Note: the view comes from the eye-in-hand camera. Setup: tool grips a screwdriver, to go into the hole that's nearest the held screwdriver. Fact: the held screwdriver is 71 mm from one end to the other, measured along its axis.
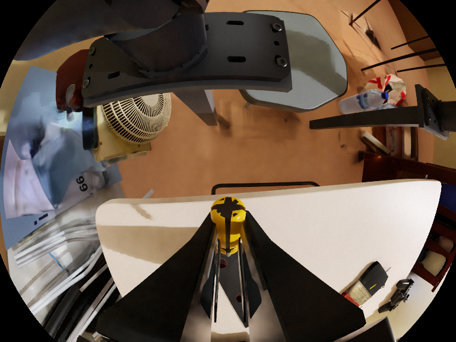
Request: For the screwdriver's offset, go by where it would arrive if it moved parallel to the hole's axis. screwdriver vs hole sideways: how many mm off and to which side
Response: 6 mm, right

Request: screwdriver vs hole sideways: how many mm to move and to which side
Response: 6 mm, left

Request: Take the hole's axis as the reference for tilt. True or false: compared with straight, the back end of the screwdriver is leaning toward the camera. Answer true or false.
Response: true

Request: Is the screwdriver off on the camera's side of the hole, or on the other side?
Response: the other side

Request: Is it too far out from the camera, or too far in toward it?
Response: Too far out from the camera, 5 mm.

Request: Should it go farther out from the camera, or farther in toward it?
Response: Farther in toward the camera, 5 mm.
